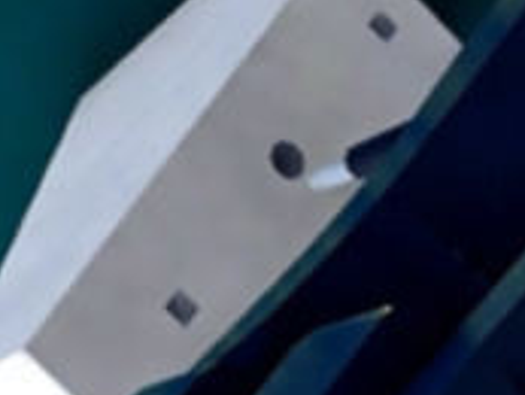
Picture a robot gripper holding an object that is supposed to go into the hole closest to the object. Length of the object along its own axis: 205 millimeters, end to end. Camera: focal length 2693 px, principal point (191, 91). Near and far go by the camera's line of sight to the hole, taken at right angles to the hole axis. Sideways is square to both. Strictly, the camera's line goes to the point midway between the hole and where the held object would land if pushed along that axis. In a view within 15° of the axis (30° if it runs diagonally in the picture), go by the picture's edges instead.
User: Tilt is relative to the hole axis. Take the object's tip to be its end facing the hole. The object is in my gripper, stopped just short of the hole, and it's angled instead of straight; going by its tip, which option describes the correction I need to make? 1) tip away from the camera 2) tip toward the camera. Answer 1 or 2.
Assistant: 2

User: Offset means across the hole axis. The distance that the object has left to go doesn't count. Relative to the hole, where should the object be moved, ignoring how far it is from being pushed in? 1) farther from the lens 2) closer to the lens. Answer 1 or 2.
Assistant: 1

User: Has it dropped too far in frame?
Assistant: Yes

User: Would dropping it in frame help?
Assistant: No

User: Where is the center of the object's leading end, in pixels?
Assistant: (317, 181)

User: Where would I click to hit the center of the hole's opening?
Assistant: (287, 160)

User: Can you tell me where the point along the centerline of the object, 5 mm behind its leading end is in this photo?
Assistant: (339, 171)

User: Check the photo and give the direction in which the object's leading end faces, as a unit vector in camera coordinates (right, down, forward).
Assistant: [-0.43, 0.23, 0.87]

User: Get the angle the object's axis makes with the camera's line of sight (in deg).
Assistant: 31 degrees

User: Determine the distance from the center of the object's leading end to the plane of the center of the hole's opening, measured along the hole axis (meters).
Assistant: 0.0094 m

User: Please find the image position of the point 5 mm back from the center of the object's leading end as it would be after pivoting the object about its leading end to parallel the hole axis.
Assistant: (343, 166)

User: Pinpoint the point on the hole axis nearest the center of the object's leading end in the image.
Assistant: (334, 132)

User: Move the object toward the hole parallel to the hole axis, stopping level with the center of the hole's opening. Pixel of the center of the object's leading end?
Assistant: (270, 208)
